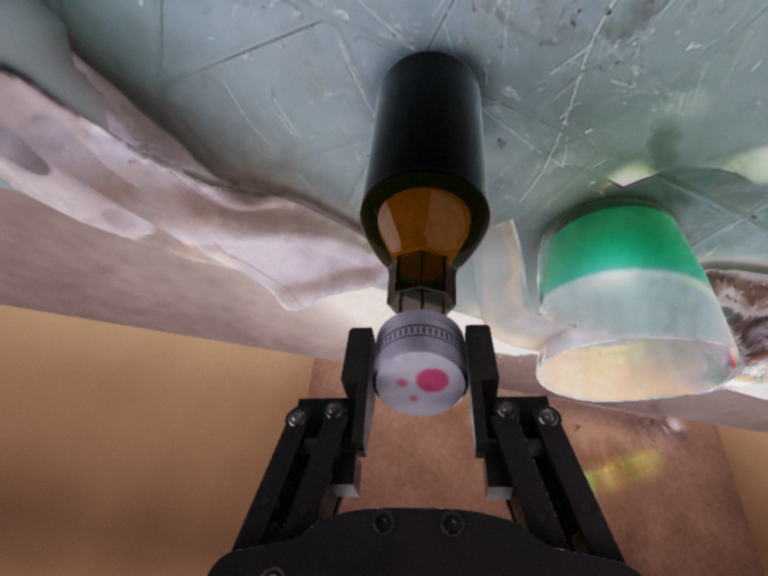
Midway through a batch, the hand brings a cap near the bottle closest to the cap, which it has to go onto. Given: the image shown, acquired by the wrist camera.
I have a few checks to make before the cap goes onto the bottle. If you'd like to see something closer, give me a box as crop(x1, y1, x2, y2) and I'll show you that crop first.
crop(320, 270, 530, 480)
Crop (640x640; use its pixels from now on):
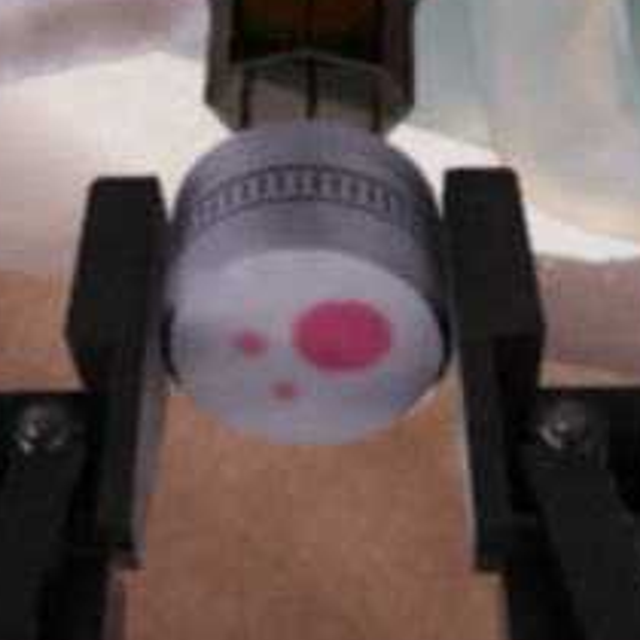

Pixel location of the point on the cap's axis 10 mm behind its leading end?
(305, 291)

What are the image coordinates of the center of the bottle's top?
(308, 106)

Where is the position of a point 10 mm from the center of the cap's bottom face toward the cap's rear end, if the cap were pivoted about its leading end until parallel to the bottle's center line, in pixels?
(302, 314)

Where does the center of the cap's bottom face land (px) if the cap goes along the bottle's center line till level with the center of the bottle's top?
(309, 113)

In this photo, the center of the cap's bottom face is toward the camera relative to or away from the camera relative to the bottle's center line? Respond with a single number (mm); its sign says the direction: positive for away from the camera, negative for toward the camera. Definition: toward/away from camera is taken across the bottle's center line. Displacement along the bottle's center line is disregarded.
2

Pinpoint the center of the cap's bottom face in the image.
(305, 226)

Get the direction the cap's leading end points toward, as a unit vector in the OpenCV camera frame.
[0.07, -0.55, 0.83]

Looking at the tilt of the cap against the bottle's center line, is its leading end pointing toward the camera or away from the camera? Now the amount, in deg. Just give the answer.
24° away

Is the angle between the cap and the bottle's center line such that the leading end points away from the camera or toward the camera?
away

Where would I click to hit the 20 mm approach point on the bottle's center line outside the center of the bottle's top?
(302, 270)

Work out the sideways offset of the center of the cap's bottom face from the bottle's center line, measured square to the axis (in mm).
2

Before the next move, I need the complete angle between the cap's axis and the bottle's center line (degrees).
24
